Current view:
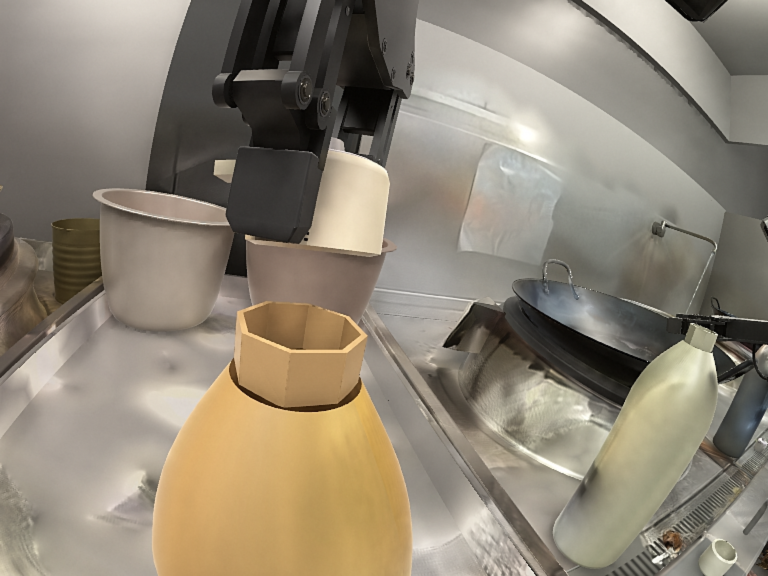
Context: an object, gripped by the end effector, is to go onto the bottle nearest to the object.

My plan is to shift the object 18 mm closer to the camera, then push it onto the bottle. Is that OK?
Not yet. Swing the object's top 2° right and 10° closer to the camera, pivoting on its lower end. Then make that move, and push it straight on.
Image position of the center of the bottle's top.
(301, 323)
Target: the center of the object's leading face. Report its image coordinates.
(312, 250)
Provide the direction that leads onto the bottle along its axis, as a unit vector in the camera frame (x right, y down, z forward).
[-0.21, 0.95, 0.24]
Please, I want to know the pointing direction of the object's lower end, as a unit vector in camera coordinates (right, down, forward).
[-0.13, 0.99, 0.08]
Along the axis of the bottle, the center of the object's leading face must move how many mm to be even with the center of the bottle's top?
14 mm
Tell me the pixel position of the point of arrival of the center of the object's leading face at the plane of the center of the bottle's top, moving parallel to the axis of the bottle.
(304, 300)
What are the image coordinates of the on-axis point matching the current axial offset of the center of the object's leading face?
(310, 265)
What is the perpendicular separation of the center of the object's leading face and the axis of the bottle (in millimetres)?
18 mm
